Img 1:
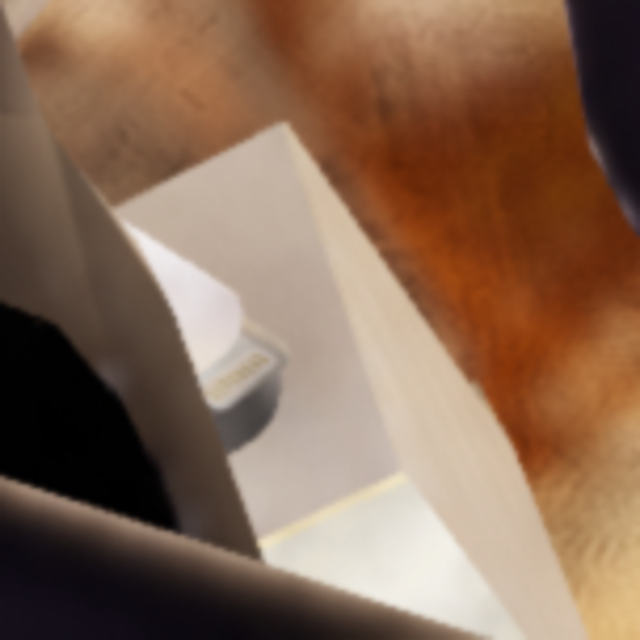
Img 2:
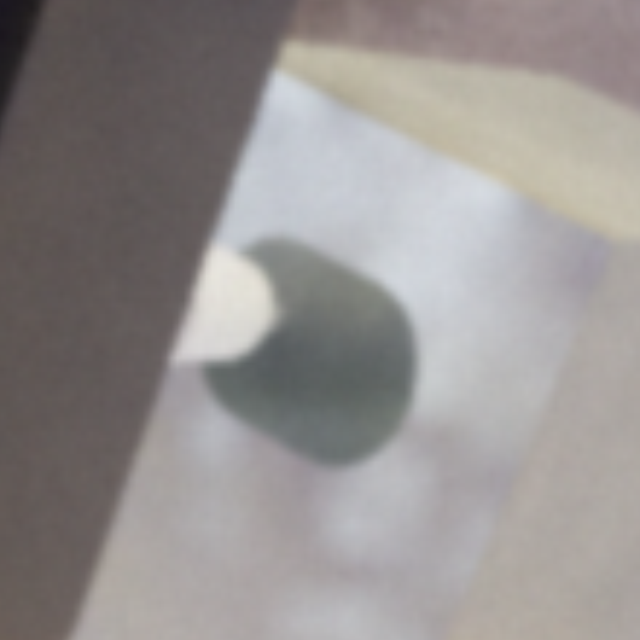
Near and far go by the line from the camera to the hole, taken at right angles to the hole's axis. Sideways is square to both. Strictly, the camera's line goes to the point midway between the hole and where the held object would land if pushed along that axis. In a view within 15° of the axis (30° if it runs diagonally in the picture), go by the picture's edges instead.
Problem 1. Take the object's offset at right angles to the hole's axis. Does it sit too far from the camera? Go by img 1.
No.
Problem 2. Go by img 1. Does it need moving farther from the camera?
Yes.
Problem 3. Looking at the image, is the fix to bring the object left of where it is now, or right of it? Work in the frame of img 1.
The fix is to bring it left.
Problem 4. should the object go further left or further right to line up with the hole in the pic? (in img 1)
further left
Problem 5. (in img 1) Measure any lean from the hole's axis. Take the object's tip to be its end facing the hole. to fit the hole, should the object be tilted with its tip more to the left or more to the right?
left
